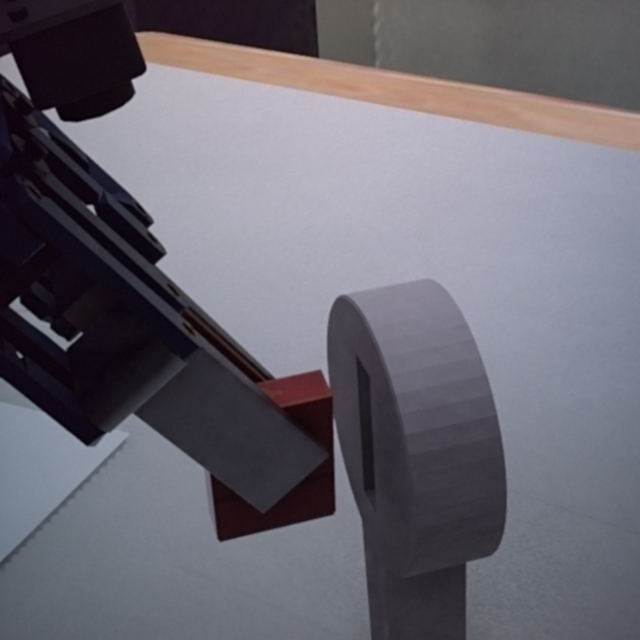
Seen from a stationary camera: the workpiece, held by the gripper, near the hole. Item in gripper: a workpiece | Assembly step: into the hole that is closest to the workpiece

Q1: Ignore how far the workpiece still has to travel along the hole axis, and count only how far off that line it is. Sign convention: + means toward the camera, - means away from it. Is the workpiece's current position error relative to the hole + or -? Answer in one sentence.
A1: The error is +.
